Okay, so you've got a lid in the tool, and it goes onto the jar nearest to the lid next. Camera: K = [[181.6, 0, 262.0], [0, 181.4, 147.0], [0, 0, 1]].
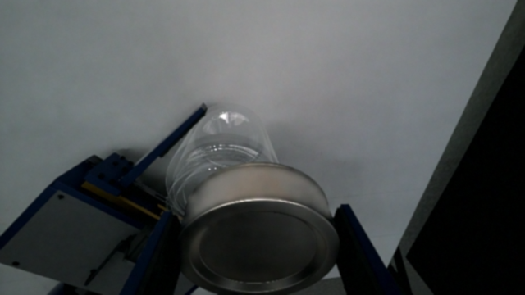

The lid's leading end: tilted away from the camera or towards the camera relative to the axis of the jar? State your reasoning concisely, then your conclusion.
If it were straight, the lid would be seen about 48° from end-on
It's seen about 50° from end-on
Its back end leans 50 - 48 = 2° away from the camera, so its leading end points towards the camera
=> Towards
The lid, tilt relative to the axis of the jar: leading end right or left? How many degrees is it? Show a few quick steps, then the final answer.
Leading end at (258, 220)
20 mm back along its center line: (258, 258)
If it were straight, that would be at (262, 257)
The difference has a component of 3.5 px left
At about 2.34 px/mm, that's 3.5 / 2.34 = 1.5 mm
Its back end leans asin(1.5 / 20) = 4° that way, so its leading end points right
=> 4° right
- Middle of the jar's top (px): (224, 213)
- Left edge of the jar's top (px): (165, 216)
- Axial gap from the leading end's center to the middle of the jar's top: 6.4 mm
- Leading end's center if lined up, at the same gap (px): (223, 223)
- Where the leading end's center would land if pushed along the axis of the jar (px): (256, 210)
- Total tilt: 5°
